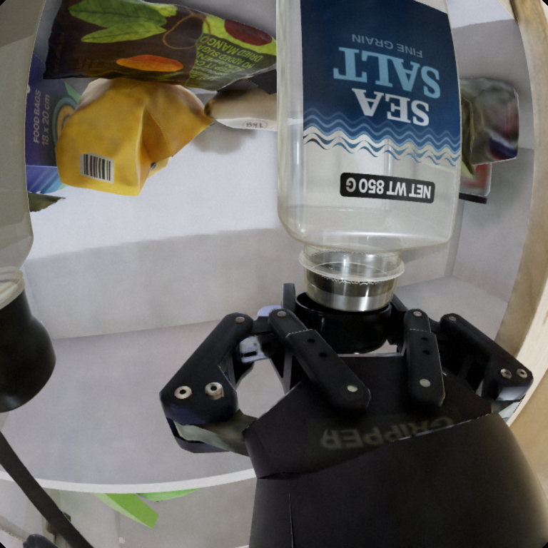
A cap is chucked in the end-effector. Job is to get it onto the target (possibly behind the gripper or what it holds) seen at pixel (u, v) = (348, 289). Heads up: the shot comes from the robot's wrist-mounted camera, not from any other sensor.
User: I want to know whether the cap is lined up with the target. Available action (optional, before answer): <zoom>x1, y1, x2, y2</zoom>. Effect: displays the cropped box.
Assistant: <zoom>270, 200, 460, 390</zoom>
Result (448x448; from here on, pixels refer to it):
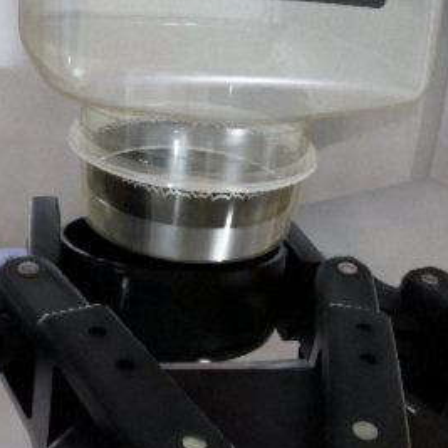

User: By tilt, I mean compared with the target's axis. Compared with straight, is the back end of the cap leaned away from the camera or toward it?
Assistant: Toward the camera

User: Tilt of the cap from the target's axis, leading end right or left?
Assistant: left

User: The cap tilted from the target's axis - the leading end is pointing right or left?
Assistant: left

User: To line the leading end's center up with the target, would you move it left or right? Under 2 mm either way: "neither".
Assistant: right

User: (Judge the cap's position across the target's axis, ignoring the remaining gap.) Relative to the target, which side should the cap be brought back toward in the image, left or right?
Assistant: Right

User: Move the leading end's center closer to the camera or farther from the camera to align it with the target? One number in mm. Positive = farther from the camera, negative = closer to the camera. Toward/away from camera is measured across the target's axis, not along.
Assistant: -0.2
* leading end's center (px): (172, 235)
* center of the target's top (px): (185, 211)
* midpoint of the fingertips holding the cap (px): (154, 224)
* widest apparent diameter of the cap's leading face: 230 px
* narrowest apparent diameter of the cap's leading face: 65 px
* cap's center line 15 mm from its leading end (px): (166, 294)
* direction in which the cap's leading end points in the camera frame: [0.02, -0.98, -0.19]
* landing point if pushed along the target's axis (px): (175, 209)
